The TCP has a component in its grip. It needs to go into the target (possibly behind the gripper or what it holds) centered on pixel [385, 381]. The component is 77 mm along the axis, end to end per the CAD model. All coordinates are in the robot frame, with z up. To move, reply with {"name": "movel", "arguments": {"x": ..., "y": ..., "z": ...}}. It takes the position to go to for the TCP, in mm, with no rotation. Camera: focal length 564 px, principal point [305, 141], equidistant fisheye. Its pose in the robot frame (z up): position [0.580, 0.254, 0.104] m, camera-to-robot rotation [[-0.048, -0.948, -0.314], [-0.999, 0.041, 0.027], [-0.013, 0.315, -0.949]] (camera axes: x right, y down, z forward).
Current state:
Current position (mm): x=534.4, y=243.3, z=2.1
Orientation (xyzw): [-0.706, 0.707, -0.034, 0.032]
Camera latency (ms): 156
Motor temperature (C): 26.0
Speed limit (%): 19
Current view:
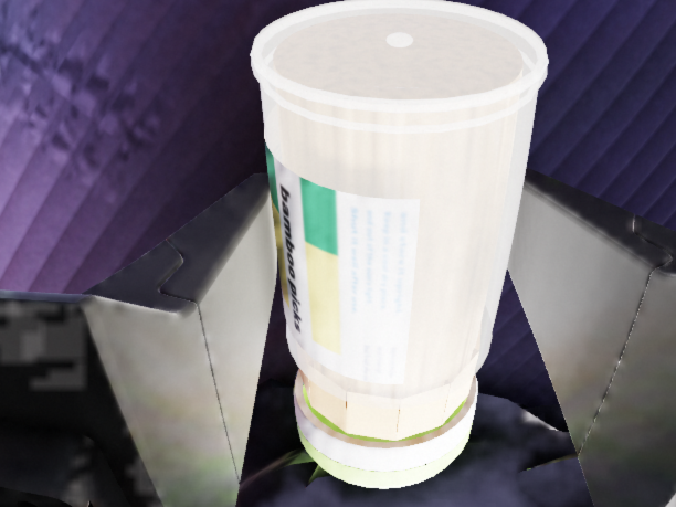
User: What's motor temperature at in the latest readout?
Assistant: 26.0 C
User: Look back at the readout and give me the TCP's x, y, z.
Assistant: x=534.4, y=243.3, z=2.1
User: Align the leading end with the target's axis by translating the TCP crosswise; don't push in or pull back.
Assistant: {"name": "movel", "arguments": {"x": 534.4, "y": 242.7, "z": -3.2}}
